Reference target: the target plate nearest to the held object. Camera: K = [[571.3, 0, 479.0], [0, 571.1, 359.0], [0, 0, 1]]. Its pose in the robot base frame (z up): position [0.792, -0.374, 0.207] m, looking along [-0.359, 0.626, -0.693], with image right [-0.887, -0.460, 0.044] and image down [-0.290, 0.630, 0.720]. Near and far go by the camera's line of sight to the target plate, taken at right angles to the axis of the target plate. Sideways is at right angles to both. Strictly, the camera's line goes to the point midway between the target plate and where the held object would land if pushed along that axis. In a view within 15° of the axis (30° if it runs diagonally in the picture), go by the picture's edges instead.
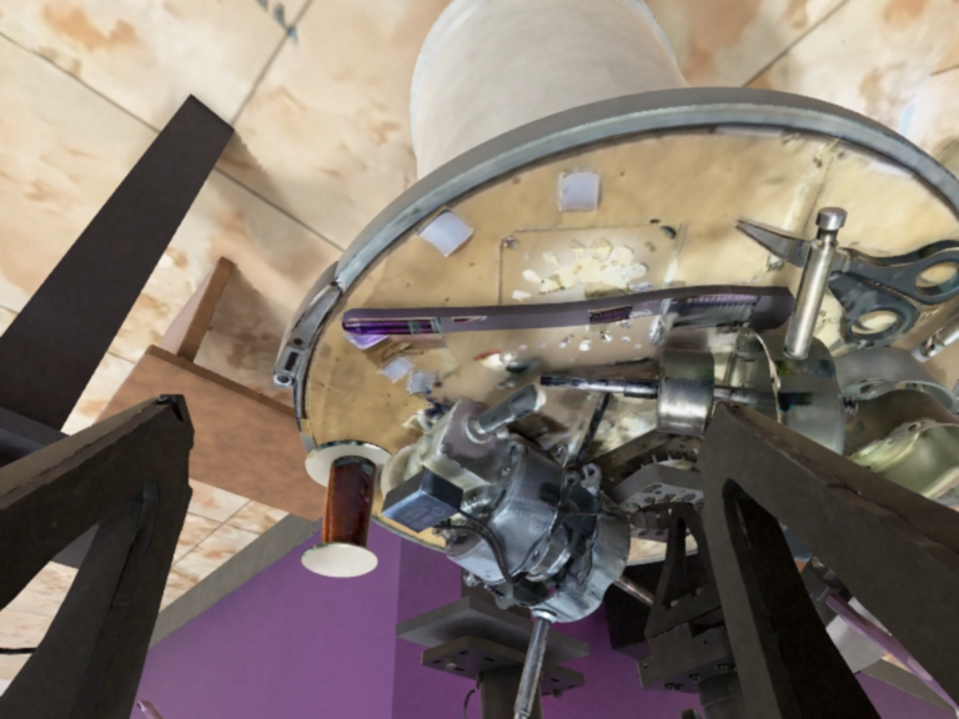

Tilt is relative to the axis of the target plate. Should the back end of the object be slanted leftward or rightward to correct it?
It should be slanted rightward.
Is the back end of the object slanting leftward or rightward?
It slants leftward.
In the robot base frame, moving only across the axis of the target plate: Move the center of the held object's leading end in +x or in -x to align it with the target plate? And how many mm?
3 mm -x
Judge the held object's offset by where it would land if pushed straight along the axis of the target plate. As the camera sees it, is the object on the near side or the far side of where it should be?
the far side
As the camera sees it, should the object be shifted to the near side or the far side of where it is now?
the near side
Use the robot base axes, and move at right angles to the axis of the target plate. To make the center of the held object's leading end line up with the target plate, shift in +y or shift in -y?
-y
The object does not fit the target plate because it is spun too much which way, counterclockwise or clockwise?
counterclockwise
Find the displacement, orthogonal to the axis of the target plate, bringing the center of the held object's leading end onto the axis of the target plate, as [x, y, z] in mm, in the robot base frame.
[-2.6, -7.7, 0.0]
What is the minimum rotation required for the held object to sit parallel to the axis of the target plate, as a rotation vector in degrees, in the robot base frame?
[6, 1, 0]
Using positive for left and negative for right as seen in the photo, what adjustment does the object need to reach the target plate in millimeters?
-8 mm
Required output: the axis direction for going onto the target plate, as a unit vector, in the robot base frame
[0.00, 0.00, -1.00]
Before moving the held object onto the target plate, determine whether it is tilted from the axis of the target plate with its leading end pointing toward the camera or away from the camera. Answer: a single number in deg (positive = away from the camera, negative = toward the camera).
-5
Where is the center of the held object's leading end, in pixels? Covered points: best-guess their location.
(660, 498)
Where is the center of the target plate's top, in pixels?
(667, 479)
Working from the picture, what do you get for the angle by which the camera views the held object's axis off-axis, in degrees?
67
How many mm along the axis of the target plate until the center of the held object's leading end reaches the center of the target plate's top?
10 mm
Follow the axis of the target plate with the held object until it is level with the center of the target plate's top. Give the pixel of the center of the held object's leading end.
(656, 484)
